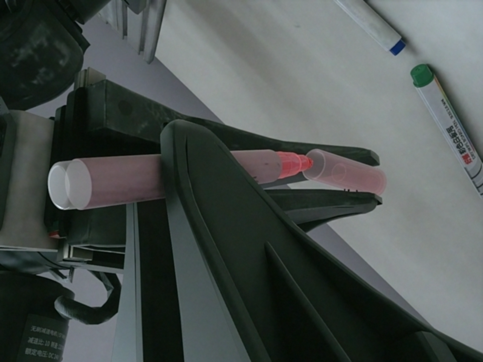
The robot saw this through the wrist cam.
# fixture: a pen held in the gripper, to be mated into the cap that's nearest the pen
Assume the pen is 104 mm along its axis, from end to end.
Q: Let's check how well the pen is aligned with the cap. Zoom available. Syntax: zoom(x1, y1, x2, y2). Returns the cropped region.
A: zoom(230, 100, 340, 210)
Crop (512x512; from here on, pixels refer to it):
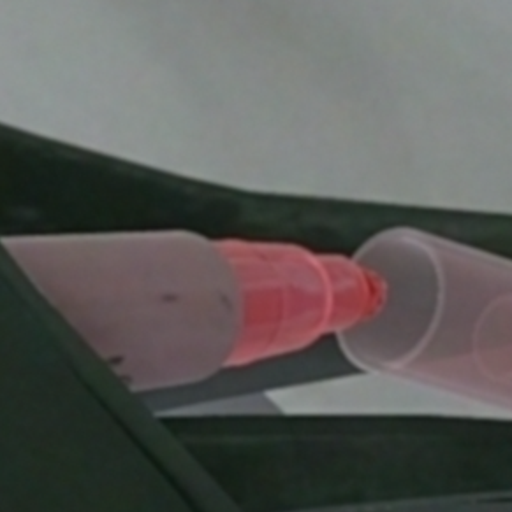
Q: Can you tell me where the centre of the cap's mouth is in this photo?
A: [389, 300]
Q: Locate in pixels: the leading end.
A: [378, 292]
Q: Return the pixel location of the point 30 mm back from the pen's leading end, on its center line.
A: [153, 314]
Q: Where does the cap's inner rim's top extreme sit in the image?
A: [408, 238]
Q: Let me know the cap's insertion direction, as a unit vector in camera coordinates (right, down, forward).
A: [0.76, 0.19, 0.63]
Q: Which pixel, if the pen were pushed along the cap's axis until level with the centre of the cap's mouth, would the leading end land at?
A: [408, 301]
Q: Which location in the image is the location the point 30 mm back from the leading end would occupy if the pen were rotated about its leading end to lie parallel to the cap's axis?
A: [110, 208]
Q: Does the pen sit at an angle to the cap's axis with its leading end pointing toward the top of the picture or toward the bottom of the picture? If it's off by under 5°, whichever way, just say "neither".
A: Up
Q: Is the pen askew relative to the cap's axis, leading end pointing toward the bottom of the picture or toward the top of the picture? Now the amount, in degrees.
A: Up, 12.4°
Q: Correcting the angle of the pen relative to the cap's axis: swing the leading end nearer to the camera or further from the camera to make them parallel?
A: Nearer
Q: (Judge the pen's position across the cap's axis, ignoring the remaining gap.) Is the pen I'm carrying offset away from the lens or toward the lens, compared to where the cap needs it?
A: It's offset toward the lens.
